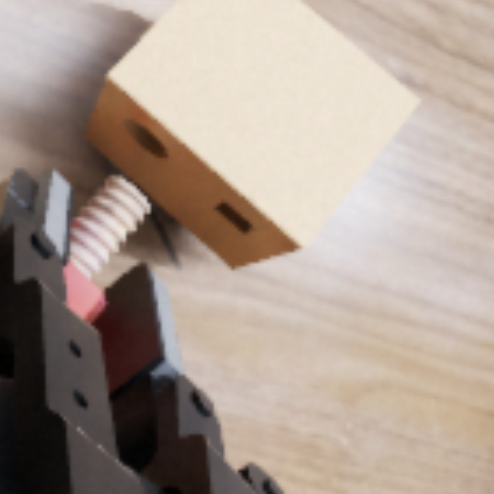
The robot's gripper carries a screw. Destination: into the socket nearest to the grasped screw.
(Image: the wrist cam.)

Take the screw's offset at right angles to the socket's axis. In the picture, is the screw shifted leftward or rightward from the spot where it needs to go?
It's shifted rightward.
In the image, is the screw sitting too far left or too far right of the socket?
Right
